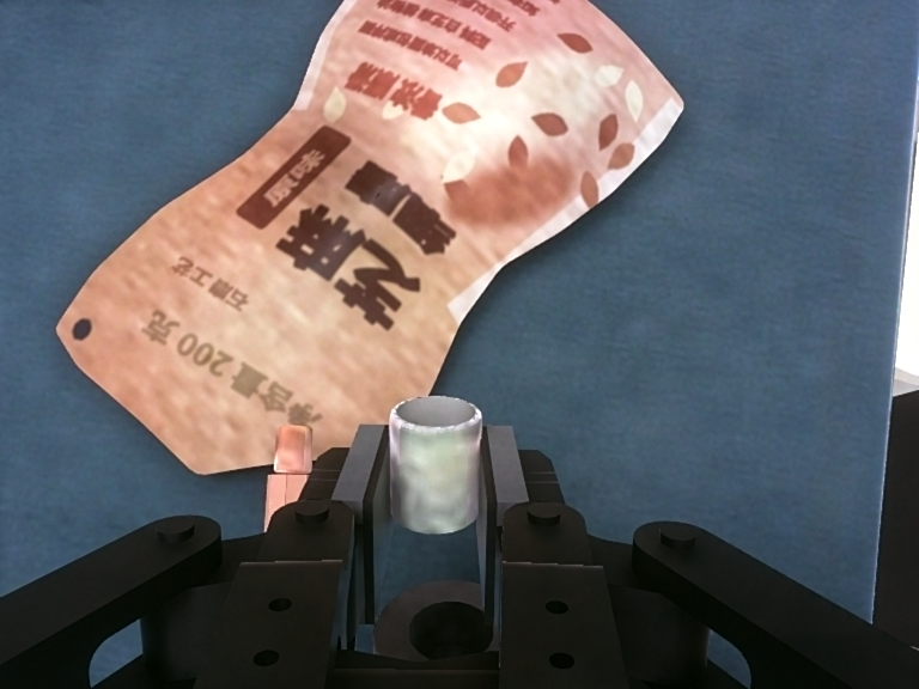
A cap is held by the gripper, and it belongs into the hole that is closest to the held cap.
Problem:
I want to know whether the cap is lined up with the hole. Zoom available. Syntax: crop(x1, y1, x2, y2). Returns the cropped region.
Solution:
crop(210, 239, 660, 689)
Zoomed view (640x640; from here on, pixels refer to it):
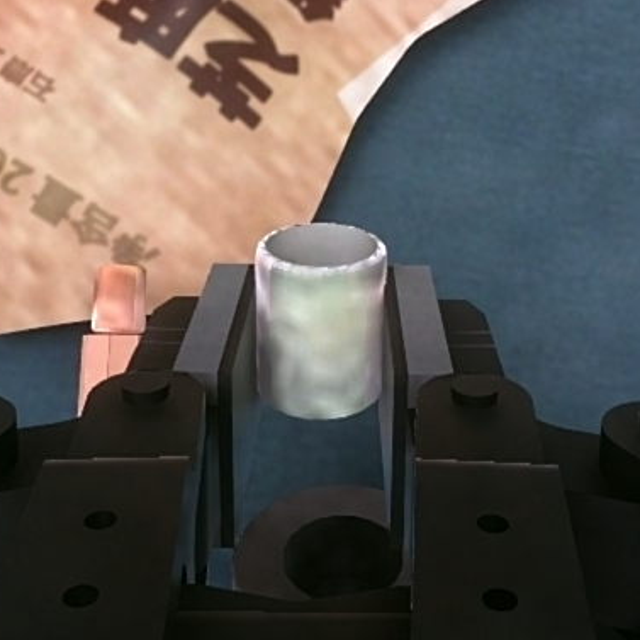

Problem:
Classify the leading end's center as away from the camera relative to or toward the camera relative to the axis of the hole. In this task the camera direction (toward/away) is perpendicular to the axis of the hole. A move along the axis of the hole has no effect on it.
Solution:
Toward

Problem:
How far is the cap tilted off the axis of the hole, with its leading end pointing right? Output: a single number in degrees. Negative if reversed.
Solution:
0

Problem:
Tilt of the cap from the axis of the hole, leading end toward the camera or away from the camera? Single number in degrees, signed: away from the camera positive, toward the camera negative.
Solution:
-6

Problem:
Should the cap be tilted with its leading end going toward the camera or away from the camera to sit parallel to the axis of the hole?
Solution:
Away
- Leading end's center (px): (319, 389)
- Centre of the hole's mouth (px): (342, 556)
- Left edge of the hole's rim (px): (281, 556)
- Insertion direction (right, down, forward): [-0.01, 0.92, 0.39]
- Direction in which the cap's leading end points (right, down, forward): [-0.02, 0.95, 0.30]
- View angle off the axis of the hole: 47°
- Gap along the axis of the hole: 31.8 mm
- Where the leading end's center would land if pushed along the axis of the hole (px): (319, 567)
